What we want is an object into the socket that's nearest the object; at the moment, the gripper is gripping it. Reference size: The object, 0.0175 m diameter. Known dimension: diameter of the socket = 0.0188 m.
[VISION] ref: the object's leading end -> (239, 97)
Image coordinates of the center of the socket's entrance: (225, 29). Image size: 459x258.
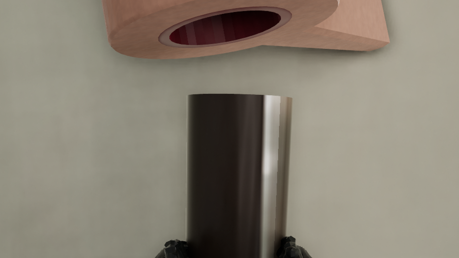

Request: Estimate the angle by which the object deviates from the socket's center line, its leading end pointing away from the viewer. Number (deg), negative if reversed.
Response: -4

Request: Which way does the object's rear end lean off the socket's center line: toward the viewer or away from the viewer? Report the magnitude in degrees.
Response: away, 4 deg

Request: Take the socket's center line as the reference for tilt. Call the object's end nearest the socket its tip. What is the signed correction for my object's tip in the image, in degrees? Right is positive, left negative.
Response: -12°

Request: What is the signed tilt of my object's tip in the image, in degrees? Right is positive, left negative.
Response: 12°

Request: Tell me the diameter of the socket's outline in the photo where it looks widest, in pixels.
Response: 113 px

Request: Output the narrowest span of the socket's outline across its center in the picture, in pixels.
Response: 28 px

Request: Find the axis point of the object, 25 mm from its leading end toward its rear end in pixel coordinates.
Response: (235, 248)

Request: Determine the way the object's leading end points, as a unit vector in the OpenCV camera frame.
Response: [0.03, -1.00, 0.02]

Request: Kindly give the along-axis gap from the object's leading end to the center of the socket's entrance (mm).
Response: 12 mm

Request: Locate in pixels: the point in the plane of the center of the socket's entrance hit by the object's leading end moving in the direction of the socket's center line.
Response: (227, 29)
